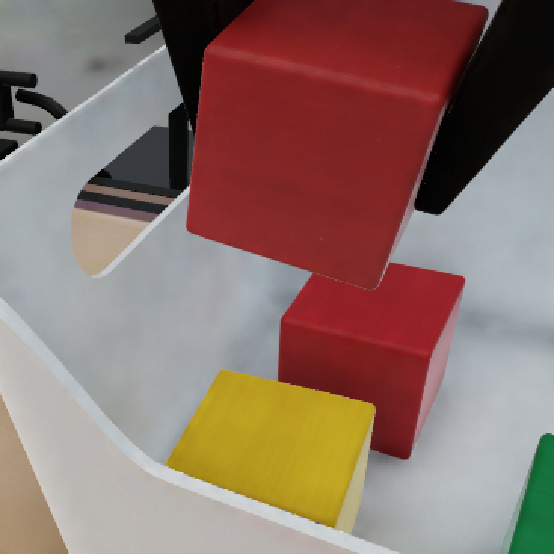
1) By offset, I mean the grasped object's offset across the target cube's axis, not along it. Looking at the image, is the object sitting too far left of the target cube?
No
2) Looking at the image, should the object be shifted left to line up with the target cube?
Yes
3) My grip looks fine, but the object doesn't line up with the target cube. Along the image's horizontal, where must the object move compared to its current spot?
To the left of it.
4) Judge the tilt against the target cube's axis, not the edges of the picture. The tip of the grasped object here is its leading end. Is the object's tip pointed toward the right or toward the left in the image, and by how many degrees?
Toward the left, 7.9°
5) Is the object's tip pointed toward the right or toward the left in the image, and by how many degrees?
Toward the left, 7.9°
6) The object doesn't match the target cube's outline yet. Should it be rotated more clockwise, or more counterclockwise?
It should be rotated more counterclockwise.
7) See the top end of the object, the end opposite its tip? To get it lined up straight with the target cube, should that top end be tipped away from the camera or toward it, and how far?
Away from the camera, 6.1 degrees.
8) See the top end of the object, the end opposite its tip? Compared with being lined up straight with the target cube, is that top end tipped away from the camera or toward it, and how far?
Toward the camera, 6.1 degrees.
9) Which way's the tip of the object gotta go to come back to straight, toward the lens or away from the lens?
Toward
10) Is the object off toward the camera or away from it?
away
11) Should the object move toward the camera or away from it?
toward
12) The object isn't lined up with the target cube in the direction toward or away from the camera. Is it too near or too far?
Too far
